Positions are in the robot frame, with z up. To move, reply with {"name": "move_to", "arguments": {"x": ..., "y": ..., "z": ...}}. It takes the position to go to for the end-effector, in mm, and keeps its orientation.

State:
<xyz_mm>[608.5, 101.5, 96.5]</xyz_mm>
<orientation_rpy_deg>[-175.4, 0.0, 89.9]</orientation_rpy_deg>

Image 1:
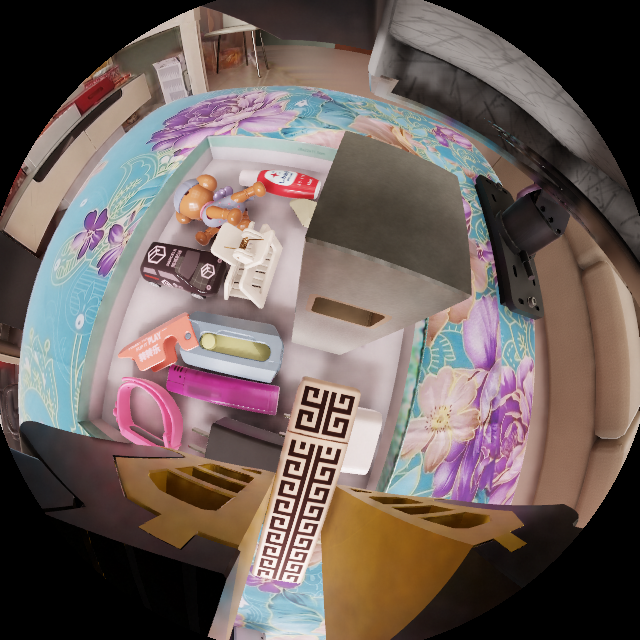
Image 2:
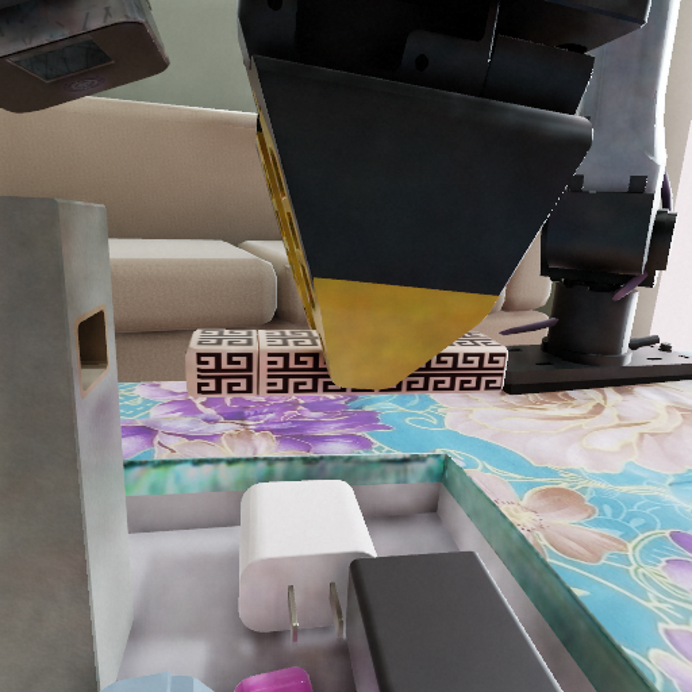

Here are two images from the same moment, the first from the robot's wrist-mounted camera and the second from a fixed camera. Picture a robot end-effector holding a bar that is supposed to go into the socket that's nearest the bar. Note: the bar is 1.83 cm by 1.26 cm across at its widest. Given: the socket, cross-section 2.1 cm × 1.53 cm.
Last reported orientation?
[-175.4, 0.0, 89.9]
